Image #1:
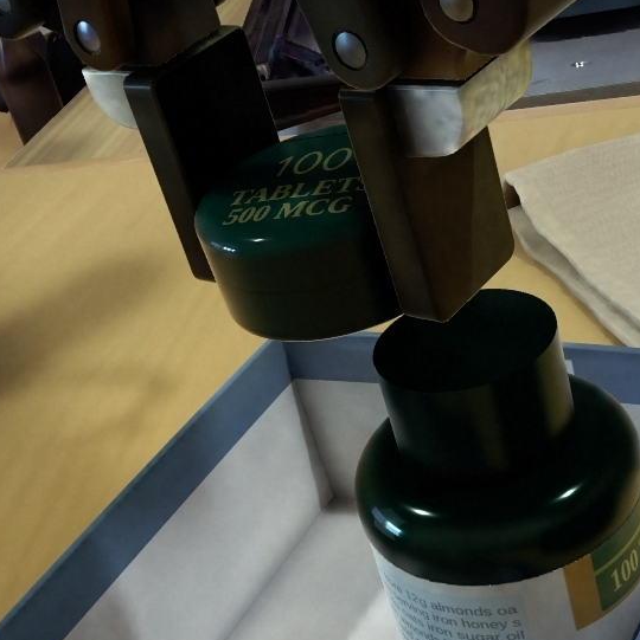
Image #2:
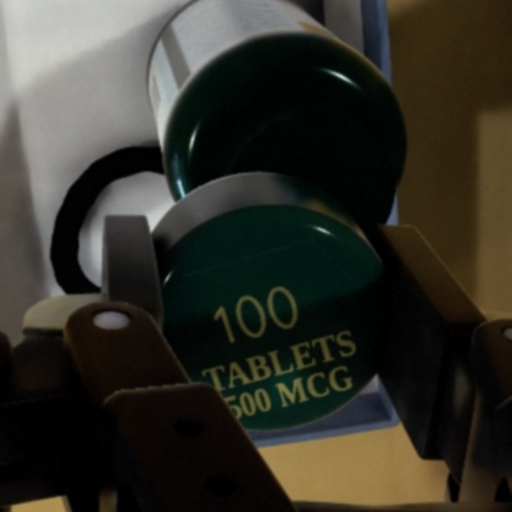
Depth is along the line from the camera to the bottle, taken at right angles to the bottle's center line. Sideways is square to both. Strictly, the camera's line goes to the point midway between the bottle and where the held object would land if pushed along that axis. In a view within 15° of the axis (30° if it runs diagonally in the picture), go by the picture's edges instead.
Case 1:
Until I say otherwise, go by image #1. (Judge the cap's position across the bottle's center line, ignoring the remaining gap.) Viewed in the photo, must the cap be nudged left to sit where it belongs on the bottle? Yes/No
No
